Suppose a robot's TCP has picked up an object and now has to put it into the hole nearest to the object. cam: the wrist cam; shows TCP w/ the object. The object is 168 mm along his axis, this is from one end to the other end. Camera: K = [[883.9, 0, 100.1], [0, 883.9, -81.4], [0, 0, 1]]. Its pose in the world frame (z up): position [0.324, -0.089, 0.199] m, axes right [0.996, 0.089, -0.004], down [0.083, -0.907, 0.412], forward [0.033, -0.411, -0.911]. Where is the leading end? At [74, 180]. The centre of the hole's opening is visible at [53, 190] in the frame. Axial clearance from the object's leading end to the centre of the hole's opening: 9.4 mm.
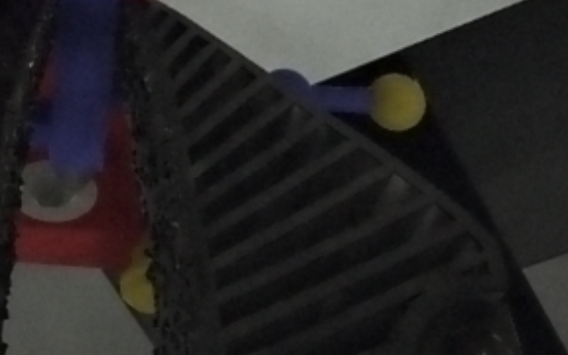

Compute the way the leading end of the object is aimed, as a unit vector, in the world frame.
[0.02, -0.97, -0.25]

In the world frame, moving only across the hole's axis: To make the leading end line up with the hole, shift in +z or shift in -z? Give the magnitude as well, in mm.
-z, 8 mm

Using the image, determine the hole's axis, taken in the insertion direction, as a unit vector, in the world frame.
[0.00, -1.00, 0.00]

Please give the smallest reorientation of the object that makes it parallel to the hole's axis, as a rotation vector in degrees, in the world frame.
[-14, 0, -1]

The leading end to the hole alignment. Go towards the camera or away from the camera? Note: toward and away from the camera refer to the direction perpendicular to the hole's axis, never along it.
away

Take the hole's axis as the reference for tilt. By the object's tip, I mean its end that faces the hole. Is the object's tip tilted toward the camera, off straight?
No.

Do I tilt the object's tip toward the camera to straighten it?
Yes.

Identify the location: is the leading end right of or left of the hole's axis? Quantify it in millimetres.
right, 3 mm

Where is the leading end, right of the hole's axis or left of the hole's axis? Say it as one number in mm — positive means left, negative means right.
-3

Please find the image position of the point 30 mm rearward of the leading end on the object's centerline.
[83, 48]

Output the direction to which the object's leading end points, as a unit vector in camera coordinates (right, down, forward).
[-0.06, 0.78, 0.62]

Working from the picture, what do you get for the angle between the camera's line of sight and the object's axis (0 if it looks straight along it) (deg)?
35.0 degrees

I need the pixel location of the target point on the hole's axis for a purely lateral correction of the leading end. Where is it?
[56, 146]

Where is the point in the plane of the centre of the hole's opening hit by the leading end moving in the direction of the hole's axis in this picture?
[69, 225]
